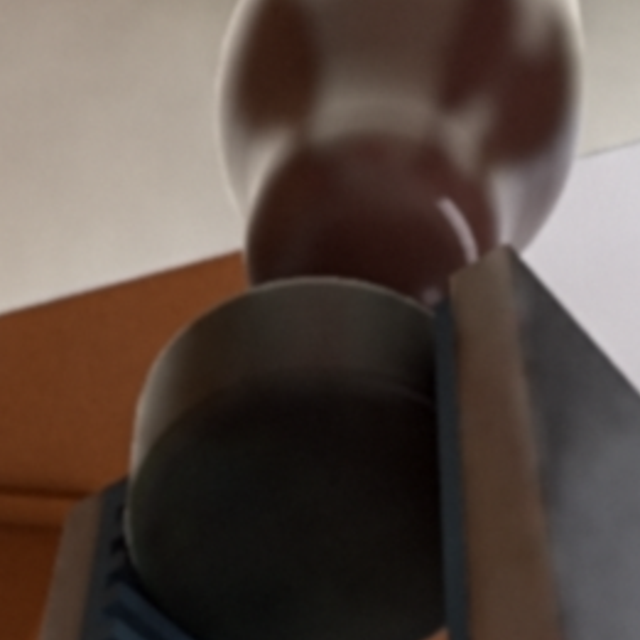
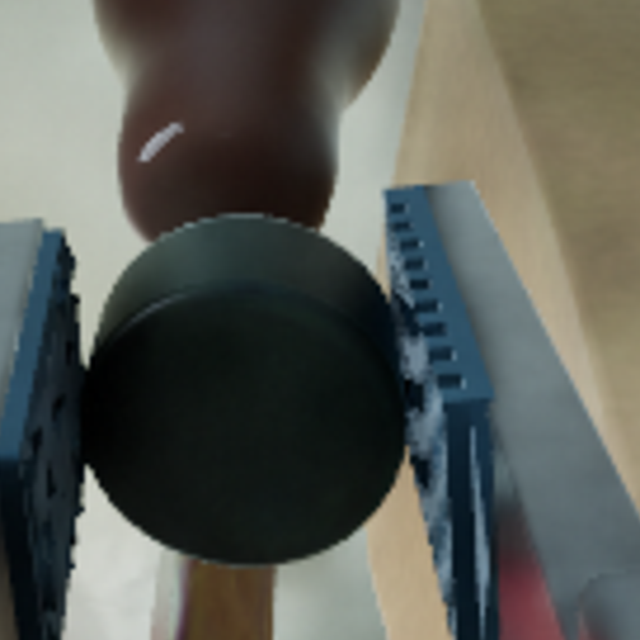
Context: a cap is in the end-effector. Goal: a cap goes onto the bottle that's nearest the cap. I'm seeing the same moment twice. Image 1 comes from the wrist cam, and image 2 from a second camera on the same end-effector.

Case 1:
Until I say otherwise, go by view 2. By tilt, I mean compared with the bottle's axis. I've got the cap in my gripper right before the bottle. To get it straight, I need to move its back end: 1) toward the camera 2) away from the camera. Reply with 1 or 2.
2

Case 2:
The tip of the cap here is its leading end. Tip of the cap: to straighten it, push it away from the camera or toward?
Toward

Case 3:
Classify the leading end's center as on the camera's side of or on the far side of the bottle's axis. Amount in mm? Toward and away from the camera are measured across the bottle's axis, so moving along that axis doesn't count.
Camera's side, 2.0 mm

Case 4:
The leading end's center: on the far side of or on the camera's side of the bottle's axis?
Camera's side
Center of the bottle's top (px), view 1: (366, 283)
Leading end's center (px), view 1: (315, 427)
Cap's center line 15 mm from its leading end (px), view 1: (319, 535)
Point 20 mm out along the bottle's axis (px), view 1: (349, 366)
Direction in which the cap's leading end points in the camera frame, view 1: [-0.07, -0.52, 0.85]
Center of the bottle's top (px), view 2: (223, 210)
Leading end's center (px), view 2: (249, 349)
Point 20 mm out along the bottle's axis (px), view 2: (212, 327)
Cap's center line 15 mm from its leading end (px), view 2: (240, 435)
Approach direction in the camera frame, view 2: [0.08, -0.51, 0.85]
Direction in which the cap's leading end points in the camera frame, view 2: [0.09, -0.33, 0.94]
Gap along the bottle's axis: 25.0 mm
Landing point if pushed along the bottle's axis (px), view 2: (258, 199)
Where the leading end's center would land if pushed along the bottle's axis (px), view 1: (340, 316)

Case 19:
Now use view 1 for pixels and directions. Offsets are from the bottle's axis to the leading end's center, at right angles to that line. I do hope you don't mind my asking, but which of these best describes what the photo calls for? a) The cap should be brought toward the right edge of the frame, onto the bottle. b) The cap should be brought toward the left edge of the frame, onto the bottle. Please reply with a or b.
a
